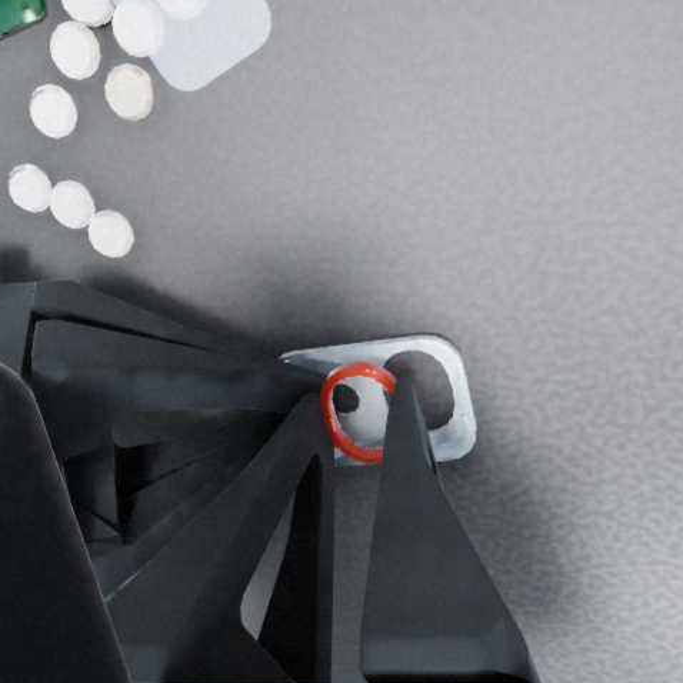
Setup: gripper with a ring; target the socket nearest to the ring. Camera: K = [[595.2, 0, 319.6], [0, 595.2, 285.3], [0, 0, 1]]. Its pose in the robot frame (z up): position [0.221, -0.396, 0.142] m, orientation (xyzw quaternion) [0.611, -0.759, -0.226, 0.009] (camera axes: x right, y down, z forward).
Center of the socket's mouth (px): (369, 406)
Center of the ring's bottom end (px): (366, 409)
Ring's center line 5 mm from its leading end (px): (364, 420)
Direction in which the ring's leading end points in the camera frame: [0.21, -0.36, 0.91]
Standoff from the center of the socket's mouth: 4.7 mm
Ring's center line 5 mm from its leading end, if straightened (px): (363, 420)
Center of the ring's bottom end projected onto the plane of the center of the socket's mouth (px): (370, 399)
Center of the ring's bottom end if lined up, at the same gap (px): (365, 416)

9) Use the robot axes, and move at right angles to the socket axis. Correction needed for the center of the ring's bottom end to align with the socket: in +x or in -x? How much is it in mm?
-x, 2.0 mm

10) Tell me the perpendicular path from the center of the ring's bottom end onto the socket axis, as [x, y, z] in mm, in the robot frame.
[-2.0, 0.8, 0.0]

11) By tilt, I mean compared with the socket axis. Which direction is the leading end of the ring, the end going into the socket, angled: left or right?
left

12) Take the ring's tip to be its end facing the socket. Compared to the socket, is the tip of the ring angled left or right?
Left.

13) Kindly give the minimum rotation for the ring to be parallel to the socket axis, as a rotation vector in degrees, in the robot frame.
[-3, 1, 0]

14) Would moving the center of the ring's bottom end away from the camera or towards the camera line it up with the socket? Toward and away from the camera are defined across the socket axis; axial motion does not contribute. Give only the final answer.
Away

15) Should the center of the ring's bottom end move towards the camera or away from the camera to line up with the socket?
Away
